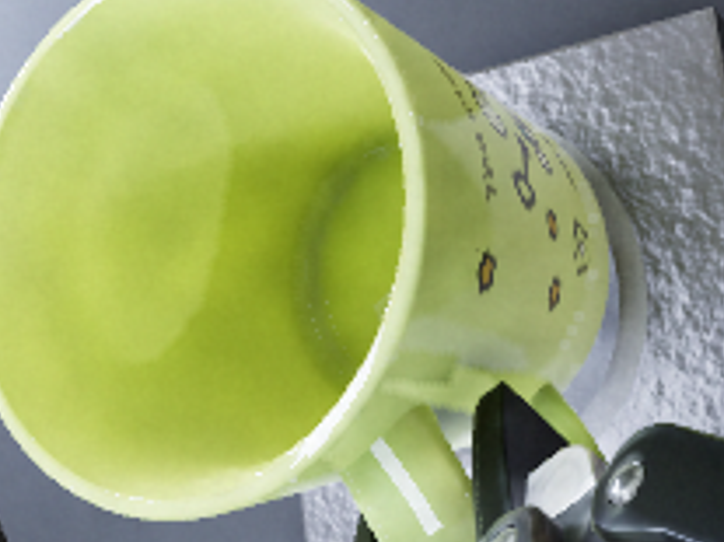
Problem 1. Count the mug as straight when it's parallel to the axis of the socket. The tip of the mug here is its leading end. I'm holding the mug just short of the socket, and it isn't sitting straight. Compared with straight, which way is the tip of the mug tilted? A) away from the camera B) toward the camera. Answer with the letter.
A
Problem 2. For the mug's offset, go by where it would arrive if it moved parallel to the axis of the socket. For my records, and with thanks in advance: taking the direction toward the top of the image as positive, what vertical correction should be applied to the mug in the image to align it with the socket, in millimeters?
-7 mm
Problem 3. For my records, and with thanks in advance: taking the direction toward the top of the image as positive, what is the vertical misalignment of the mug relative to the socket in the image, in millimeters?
+7 mm
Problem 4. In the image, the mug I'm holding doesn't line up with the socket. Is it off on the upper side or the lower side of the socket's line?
upper
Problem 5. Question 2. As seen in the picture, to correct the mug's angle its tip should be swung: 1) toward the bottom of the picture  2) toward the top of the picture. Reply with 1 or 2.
2
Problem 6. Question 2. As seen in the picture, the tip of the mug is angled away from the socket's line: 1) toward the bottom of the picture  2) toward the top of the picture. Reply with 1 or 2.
1
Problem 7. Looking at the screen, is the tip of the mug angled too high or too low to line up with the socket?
Too low
